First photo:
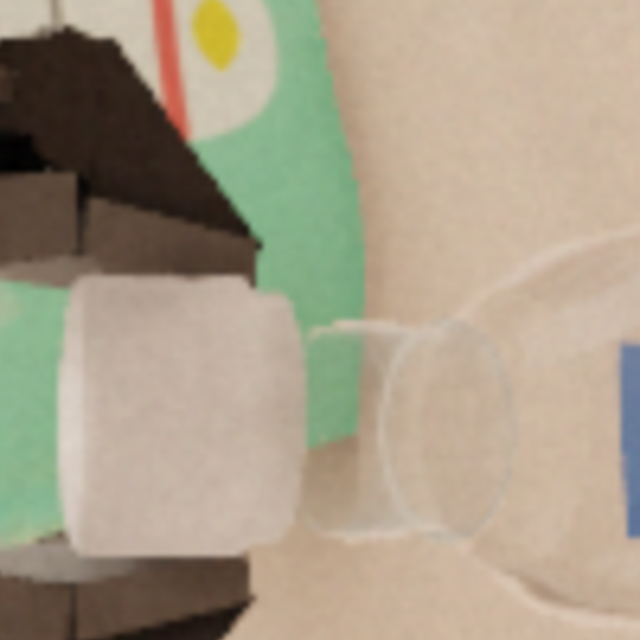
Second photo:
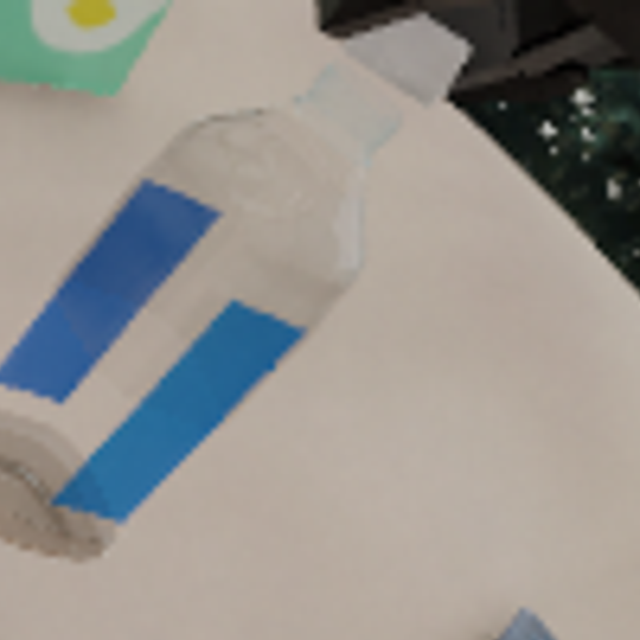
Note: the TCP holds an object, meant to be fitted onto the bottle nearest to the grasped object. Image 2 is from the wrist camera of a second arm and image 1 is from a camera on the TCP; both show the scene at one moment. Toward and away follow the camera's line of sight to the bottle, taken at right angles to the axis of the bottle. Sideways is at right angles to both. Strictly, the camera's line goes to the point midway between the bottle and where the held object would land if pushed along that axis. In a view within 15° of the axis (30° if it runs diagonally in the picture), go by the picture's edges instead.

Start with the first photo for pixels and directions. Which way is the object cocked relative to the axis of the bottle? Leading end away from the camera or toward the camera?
toward
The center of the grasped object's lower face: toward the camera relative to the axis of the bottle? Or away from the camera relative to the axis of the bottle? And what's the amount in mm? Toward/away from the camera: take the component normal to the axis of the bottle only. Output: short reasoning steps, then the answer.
The first photo: leading end at (274, 417), bottle at (336, 430)
The second photo: leading end at (385, 78), bottle at (364, 95)
Let g be the gap along the axis, d the offset away from the first photo's camera, and s the offset downward in the first photo
s ≈ -1.6 mm
In the first photo it looks 7.4 mm out along the axis: 0.86 g + 0.52 d = 7.4
In the second photo it looks 1.3 mm across the axis (right is positive): -0.67 d - 0.74 s = 1.3
Solving: g = 8.7 mm, d = -0.2 mm
Final answer: toward, 0.2 mm
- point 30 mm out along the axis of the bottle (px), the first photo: (109, 430)
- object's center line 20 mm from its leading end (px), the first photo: (108, 414)
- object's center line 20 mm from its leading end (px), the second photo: (416, 26)
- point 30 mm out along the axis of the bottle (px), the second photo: (422, 28)
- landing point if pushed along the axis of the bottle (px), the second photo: (368, 98)
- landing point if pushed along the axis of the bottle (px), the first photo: (337, 417)
